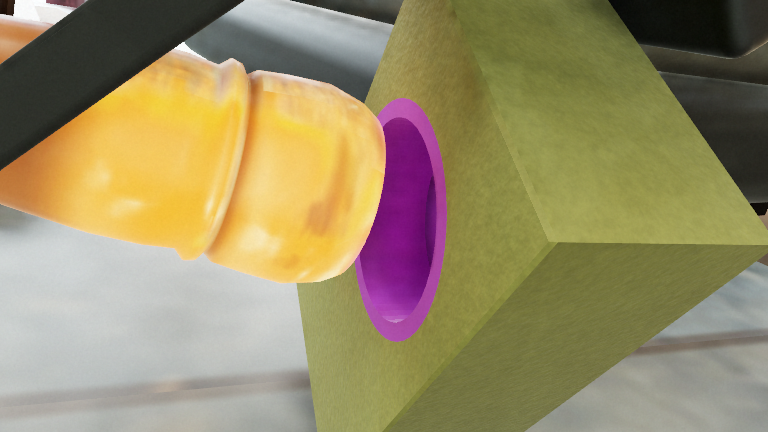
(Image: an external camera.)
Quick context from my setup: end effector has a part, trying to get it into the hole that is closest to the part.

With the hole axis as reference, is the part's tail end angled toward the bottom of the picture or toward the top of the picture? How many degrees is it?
Up, 11°
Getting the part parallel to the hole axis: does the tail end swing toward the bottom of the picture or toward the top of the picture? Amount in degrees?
Down, 11°
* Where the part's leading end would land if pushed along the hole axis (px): (394, 197)
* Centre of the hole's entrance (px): (391, 219)
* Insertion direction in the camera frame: [0.93, 0.03, 0.37]
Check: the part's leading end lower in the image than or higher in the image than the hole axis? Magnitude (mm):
Higher, 4.4 mm
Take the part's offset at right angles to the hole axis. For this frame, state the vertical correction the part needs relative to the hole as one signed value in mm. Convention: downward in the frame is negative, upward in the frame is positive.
-4.4 mm
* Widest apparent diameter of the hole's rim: 205 px
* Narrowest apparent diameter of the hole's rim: 78 px
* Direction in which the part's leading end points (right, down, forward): [0.89, 0.21, 0.41]
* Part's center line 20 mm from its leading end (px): (253, 170)
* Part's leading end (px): (353, 195)
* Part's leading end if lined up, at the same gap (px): (350, 218)
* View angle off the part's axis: 69°
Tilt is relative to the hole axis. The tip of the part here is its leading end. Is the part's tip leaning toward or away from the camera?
It's leaning away from the camera.
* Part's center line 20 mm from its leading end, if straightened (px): (249, 191)
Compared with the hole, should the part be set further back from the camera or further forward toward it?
Further back
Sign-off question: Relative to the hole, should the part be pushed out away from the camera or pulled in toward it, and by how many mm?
Out away from the camera, 1.4 mm
